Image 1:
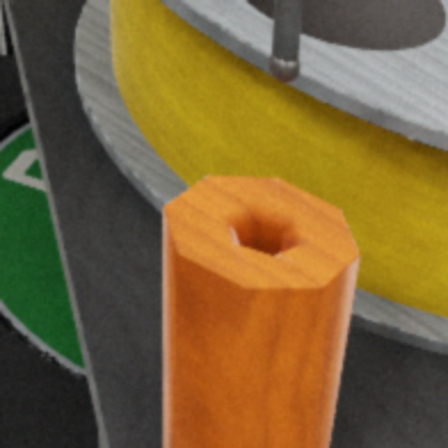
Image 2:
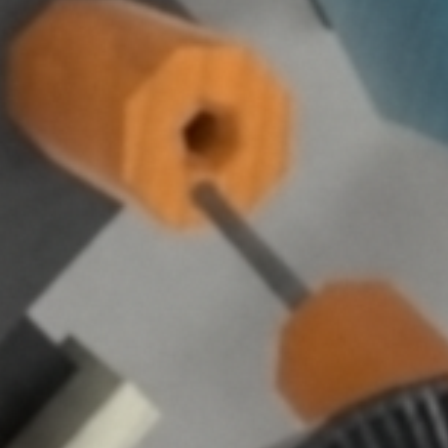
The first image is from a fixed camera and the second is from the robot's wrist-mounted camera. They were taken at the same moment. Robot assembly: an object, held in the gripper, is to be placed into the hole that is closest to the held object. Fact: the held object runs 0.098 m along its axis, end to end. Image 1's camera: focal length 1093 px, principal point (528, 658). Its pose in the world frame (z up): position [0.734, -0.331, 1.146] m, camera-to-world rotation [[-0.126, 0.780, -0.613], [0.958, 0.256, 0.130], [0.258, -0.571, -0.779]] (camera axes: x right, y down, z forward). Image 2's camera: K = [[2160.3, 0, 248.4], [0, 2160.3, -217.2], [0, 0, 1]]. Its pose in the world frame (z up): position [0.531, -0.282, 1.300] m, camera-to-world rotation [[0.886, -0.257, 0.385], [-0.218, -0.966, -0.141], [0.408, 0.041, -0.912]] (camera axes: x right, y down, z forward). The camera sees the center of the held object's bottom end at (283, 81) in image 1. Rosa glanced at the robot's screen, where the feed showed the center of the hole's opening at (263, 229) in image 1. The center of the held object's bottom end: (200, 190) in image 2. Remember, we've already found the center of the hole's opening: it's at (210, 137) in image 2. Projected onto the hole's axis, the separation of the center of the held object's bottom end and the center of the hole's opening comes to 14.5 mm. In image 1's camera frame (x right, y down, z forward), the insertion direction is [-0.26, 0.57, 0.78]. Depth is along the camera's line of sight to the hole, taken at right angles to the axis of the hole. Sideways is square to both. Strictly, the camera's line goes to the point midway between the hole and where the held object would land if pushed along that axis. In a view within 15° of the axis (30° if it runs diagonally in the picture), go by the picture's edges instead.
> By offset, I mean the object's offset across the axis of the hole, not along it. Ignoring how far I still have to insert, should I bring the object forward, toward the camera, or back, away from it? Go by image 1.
I should bring it forward.

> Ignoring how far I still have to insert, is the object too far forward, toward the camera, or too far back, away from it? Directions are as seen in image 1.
It's too far back.

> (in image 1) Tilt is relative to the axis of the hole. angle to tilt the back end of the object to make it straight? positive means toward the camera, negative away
+8°

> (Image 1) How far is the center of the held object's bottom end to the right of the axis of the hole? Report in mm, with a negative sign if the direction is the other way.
0.9
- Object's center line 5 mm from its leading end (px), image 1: (286, 35)
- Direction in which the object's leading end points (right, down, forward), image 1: [-0.22, 0.68, 0.70]
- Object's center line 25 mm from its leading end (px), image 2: (269, 266)
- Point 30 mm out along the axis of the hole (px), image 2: (319, 190)
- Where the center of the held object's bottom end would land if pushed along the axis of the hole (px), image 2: (153, 164)
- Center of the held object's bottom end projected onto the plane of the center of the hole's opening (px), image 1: (273, 194)

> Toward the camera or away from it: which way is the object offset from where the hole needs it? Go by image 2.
Toward

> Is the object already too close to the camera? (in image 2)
Yes

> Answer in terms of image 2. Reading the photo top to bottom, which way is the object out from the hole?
Toward the bottom

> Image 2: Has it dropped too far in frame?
Yes

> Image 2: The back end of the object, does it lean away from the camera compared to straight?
No

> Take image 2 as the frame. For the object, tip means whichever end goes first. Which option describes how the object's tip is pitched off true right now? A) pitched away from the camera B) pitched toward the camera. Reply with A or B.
A
